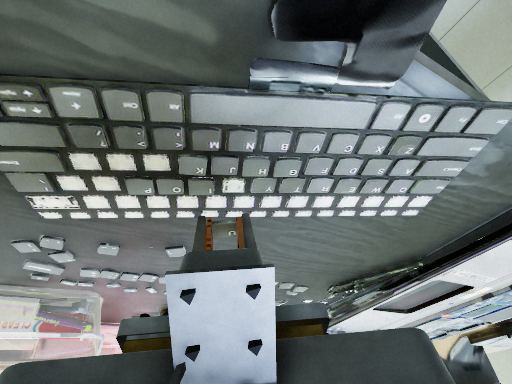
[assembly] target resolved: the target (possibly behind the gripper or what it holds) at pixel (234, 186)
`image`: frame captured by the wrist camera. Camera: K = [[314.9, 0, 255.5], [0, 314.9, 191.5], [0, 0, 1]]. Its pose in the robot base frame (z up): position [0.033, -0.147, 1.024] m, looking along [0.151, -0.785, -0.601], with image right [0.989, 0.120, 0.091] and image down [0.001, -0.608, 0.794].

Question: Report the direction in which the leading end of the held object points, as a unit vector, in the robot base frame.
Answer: [0.00, 0.00, -1.00]
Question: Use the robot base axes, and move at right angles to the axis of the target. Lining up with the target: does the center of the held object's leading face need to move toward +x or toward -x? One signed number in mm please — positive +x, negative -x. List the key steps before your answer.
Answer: Move to the right ≈ 6.9 mm, along [1.00, 0.08, 0.00]
Move away from the viewer ≈ 5.0 mm, along [0.08, -1.00, 0.00]
x: 6.9 × 1.0 + 5.0 × 0.08 = 7.3 mm
Answer: 7.3
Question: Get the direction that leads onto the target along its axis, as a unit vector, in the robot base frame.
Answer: [0.00, 0.00, -1.00]
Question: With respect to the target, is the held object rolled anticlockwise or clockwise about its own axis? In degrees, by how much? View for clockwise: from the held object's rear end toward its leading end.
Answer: Anticlockwise, 4°
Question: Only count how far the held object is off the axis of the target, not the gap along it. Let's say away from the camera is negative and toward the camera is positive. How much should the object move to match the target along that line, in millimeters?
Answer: -5.0 mm
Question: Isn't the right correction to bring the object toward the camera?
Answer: No
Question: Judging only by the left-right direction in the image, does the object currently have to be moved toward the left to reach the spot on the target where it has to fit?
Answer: No
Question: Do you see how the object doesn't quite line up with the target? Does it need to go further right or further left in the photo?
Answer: It needs to go further right.
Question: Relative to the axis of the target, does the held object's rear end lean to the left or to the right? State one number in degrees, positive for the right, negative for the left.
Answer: 0
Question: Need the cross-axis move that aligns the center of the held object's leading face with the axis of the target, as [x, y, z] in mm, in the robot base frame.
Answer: [7.3, -4.4, 0.0]
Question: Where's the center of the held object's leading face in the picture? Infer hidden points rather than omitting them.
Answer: (224, 227)
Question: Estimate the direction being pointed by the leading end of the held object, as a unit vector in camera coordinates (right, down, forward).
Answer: [-0.09, -0.80, 0.60]
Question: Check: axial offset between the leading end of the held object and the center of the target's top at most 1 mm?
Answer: No
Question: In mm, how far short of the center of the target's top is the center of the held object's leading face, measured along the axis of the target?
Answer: 32.4 mm
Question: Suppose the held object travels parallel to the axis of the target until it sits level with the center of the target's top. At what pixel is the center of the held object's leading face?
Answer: (222, 182)
